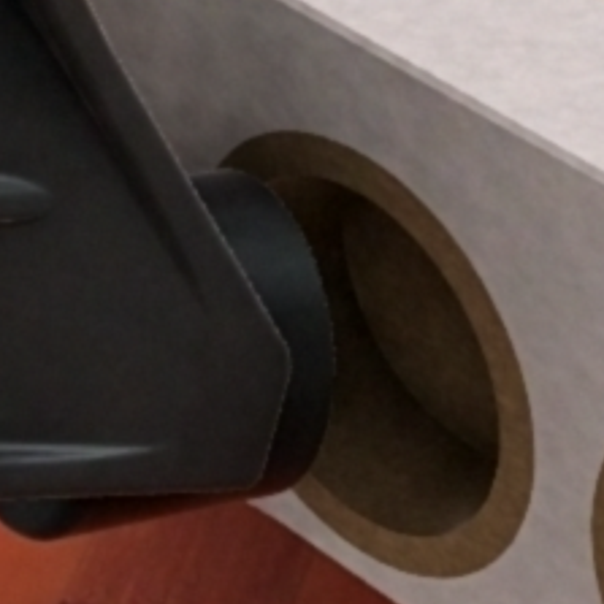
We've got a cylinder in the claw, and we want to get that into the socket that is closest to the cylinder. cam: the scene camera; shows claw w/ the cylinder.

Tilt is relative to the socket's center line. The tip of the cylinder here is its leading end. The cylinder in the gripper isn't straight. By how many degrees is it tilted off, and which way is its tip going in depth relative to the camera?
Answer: 2°, tip toward the camera

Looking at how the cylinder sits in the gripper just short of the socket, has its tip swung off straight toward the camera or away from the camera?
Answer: Its tip has swung 2° toward the camera.

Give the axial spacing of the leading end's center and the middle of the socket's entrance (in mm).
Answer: 6 mm

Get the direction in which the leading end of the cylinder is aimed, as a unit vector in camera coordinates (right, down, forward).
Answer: [0.85, -0.14, 0.51]

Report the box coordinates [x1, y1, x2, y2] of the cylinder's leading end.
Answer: [166, 168, 337, 494]

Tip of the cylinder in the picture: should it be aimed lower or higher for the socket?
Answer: higher

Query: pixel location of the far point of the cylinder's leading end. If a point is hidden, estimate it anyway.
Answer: [177, 373]

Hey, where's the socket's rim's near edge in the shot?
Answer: [461, 303]

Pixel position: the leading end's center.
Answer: [248, 331]

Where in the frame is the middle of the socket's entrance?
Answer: [357, 358]

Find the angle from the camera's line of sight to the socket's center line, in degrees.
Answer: 56°

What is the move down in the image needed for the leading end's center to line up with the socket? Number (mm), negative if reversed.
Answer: 7

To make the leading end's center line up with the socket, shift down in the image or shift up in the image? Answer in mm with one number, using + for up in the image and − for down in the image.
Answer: -7

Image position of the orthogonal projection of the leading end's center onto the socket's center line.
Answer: [306, 386]

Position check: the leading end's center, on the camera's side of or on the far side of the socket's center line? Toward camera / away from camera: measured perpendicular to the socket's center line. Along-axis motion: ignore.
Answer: far side

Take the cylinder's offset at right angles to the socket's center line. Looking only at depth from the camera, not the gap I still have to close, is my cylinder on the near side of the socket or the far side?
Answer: It's on the far side.

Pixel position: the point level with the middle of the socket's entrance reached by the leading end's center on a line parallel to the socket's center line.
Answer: [299, 304]
